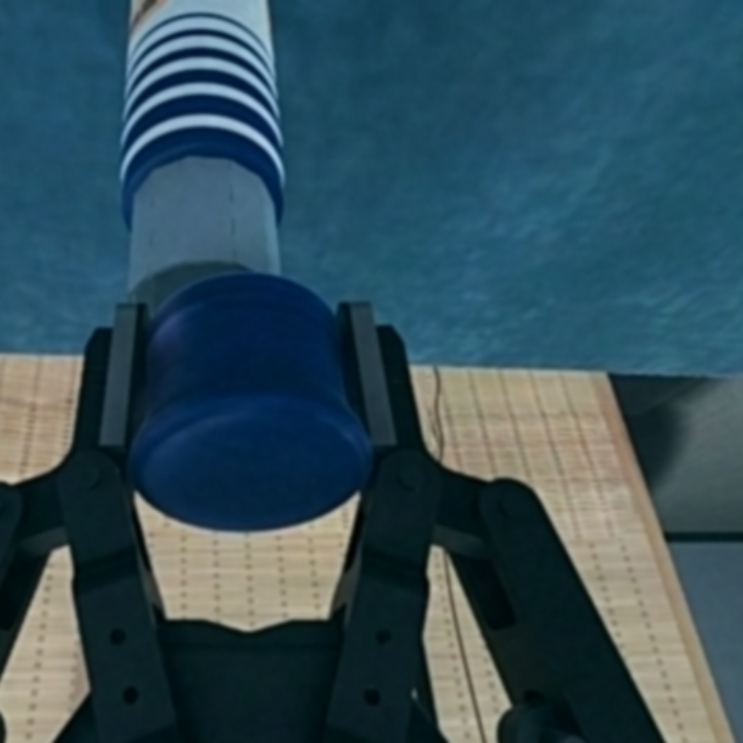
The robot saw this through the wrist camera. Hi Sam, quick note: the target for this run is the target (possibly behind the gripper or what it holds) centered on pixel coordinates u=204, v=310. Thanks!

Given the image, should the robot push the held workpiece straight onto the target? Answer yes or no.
No. Swing the held workpiece's rear end 11° farther from the camera, pivoting on its leading end. Shift the held workpiece 9.2 mm left and 3.0 mm farther from the camera. Then guide it straight on.
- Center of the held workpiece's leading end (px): (242, 346)
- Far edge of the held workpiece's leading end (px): (242, 405)
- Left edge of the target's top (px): (126, 313)
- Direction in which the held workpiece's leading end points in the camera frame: [-0.02, -0.75, 0.66]
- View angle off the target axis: 54°
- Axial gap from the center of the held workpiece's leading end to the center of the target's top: 13.3 mm
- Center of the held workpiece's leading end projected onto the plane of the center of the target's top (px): (240, 302)
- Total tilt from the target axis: 11°
